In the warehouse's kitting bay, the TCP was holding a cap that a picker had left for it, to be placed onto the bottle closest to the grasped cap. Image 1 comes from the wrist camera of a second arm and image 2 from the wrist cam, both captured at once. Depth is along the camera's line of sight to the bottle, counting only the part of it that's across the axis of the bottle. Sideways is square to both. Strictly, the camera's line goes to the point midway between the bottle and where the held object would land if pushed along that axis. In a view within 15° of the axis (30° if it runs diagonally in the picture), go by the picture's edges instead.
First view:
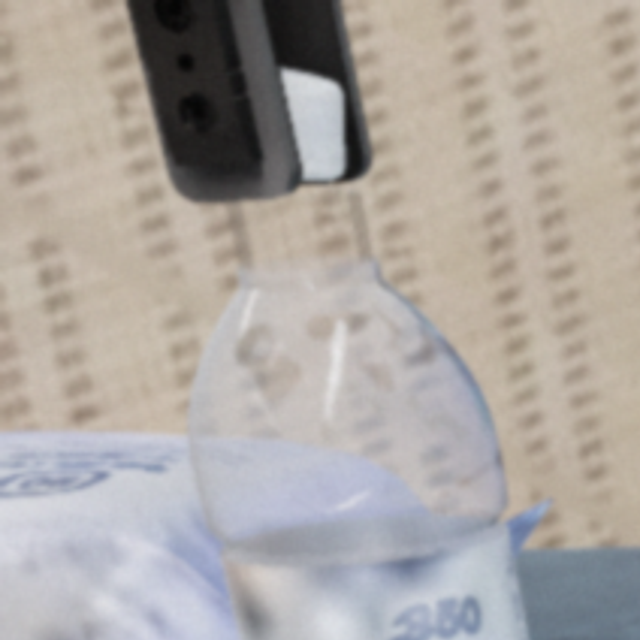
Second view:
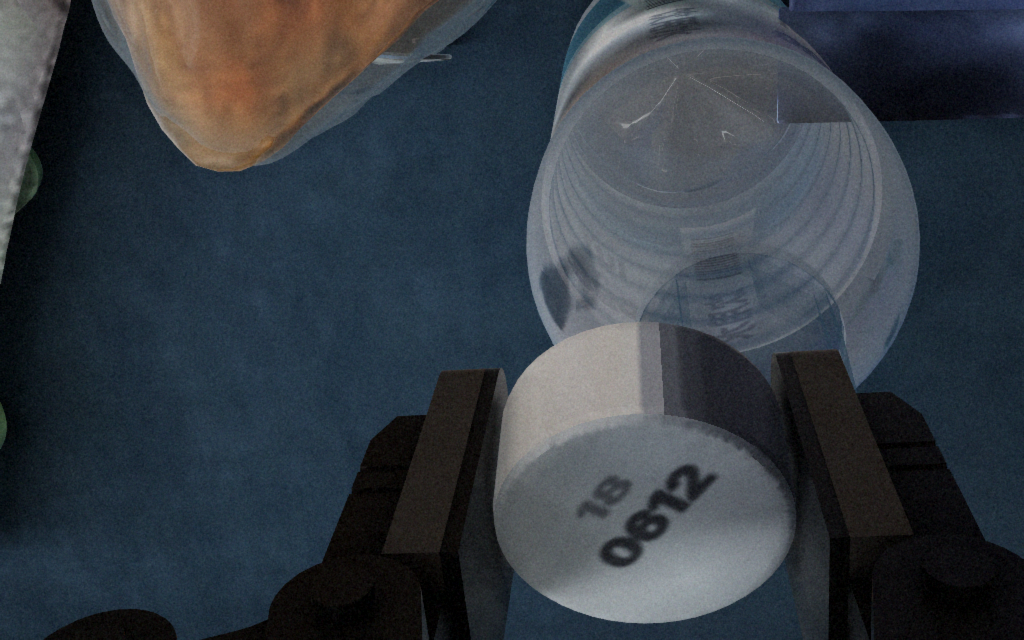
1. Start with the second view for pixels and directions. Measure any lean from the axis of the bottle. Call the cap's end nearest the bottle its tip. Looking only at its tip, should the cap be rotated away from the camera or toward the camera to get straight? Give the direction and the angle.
Away from the camera, 11.0°

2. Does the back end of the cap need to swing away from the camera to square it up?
No

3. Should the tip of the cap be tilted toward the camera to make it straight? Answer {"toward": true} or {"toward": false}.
{"toward": false}

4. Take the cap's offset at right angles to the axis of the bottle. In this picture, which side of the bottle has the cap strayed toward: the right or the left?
It has strayed toward the left.

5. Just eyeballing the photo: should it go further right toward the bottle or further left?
It should go further right.

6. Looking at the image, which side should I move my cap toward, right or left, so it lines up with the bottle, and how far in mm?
Right, 12.5 mm
